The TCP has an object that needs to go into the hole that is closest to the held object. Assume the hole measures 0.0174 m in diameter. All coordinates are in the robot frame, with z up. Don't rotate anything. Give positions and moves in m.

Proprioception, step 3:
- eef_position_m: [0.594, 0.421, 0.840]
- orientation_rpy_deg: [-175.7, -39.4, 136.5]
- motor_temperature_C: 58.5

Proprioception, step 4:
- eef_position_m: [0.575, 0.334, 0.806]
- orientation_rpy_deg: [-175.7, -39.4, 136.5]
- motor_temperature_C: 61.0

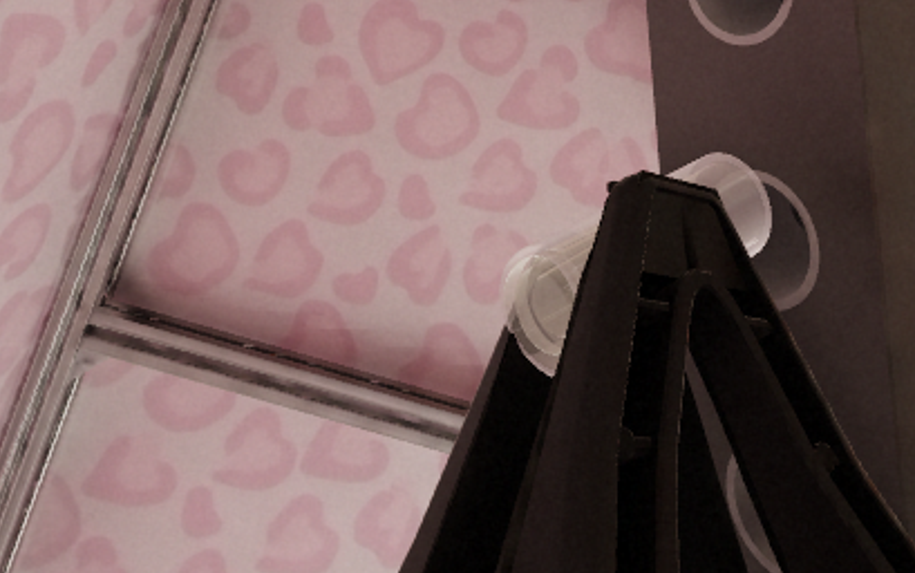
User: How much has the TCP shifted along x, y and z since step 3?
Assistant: [-0.019, -0.087, -0.034]
